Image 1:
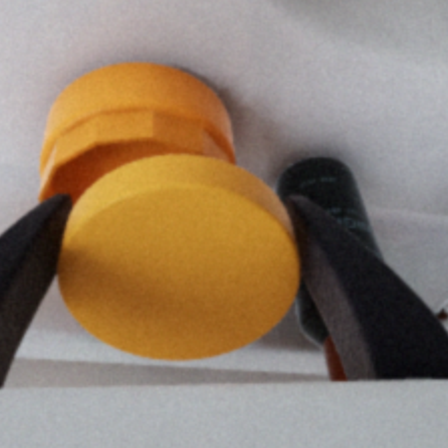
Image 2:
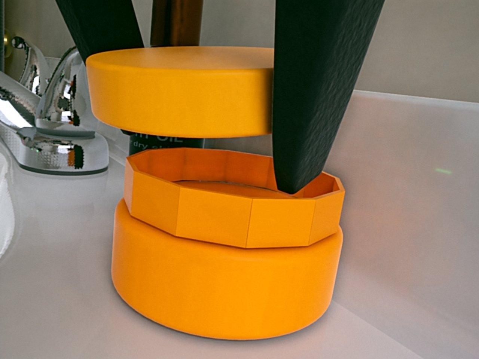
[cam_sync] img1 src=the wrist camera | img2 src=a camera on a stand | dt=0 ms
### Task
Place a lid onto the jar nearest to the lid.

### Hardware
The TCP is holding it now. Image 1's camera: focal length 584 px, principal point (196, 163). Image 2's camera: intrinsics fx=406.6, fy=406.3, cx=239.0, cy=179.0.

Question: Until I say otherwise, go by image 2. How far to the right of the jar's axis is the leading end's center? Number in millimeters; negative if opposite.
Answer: -10
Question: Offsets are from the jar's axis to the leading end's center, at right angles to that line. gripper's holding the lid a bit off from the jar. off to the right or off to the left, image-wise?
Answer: to the left
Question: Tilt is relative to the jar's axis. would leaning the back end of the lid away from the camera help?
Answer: yes
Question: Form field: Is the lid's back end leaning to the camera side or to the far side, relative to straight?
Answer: The back end leans 9.0° to the camera side.
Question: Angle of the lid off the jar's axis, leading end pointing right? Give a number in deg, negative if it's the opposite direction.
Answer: 6.9
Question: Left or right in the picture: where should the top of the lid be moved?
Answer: Right
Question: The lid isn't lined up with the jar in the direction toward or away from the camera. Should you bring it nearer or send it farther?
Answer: Nearer
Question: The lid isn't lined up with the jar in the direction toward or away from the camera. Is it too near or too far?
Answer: Too far
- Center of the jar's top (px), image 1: (138, 208)
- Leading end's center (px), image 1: (179, 247)
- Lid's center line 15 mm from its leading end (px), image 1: (179, 281)
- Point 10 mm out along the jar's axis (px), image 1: (137, 231)
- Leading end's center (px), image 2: (212, 106)
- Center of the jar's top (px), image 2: (236, 167)
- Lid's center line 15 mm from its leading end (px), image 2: (211, 58)
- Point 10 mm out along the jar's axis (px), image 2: (240, 136)
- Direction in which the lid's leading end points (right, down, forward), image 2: [-0.01, 0.93, 0.38]
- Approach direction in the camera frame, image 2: [-0.13, 0.97, 0.22]
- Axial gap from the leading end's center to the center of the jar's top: 17 mm
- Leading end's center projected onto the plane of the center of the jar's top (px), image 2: (206, 158)
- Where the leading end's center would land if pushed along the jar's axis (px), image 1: (178, 207)
